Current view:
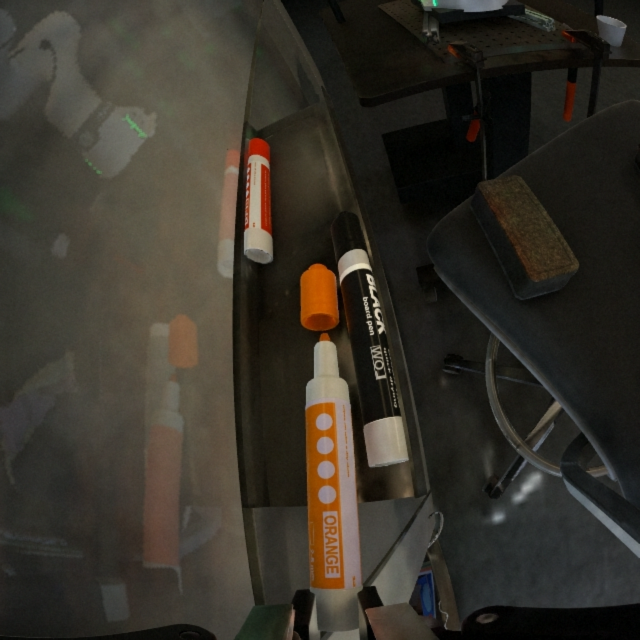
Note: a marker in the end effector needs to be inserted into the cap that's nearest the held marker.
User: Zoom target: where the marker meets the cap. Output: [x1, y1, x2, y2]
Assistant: [270, 270, 400, 400]
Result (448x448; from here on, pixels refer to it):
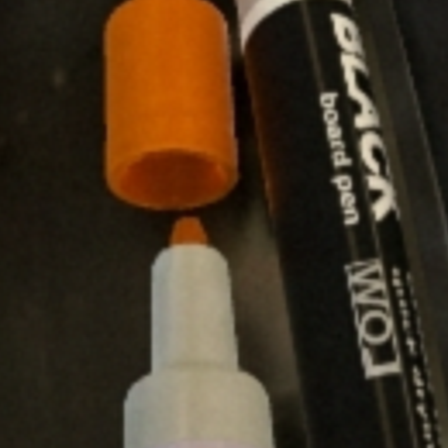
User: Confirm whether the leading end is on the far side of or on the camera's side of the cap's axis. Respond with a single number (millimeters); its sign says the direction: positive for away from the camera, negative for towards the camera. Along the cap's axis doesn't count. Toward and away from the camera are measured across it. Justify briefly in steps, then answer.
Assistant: Leading end at (187, 220), cap at (172, 180)
Gap along the axis ≈ 8.4 mm
Pushed straight in, it lands at (185, 162)
Its miss has a component of 17.5 px towards the camera
Scale that way ≈ 3.54 px/mm
Offset = 17.5 / 3.54 = 4.9 mm
=> -4.9
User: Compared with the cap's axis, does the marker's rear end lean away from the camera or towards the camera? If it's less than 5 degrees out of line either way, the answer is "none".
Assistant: towards
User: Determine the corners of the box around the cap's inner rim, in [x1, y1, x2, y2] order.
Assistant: [121, 155, 223, 203]
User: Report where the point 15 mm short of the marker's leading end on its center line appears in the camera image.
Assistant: (191, 321)
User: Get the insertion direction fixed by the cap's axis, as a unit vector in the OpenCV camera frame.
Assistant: [-0.02, -0.88, 0.47]
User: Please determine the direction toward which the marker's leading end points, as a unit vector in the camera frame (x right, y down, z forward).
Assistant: [-0.02, -0.78, 0.62]
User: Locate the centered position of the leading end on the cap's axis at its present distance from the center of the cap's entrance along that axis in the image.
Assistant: (173, 237)
